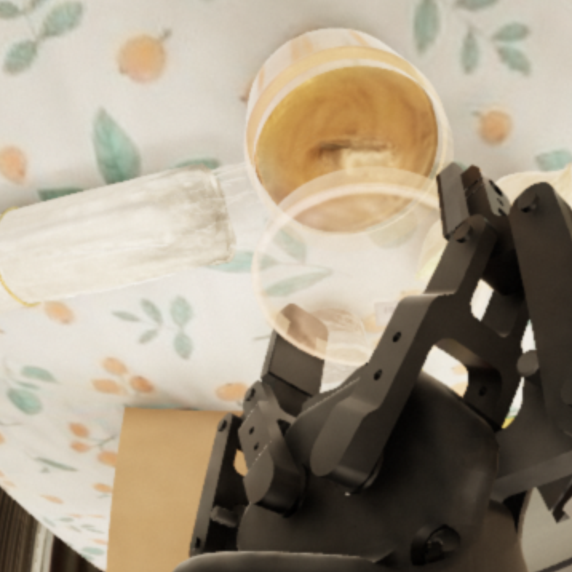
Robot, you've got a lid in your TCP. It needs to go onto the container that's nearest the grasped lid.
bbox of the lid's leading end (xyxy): [257, 166, 486, 348]
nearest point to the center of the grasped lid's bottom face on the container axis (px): (370, 196)
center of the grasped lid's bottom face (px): (371, 271)
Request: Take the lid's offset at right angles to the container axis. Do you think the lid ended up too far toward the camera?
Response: No
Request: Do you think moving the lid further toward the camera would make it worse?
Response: No
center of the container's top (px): (351, 153)
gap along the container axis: 35 mm
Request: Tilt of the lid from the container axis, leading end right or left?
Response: right
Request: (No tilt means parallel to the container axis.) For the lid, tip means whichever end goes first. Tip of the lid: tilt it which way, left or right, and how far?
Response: 12° to the left
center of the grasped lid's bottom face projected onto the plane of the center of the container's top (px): (353, 220)
